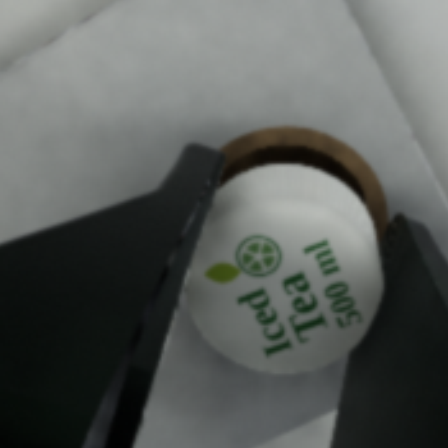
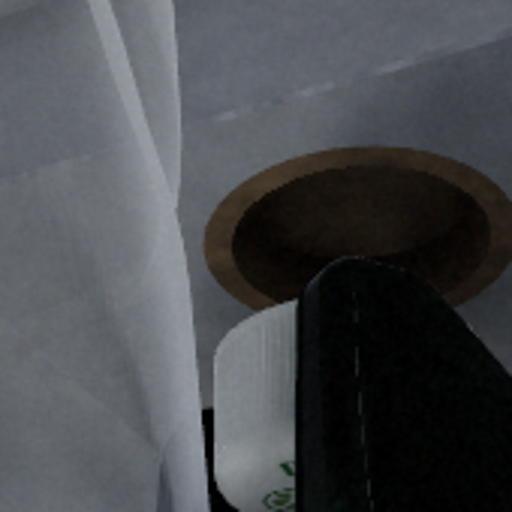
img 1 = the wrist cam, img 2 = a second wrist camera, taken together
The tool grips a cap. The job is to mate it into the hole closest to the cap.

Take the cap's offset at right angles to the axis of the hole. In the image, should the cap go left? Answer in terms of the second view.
No

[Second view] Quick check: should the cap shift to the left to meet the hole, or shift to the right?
It should shift to the right.

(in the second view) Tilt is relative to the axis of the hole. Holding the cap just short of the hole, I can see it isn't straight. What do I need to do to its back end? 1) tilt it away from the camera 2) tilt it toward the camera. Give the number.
2

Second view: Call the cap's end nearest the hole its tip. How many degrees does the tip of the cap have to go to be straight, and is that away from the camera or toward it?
2°, away from the camera

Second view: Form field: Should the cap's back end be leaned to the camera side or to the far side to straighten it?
The back end should be leaned 2° to the camera side.
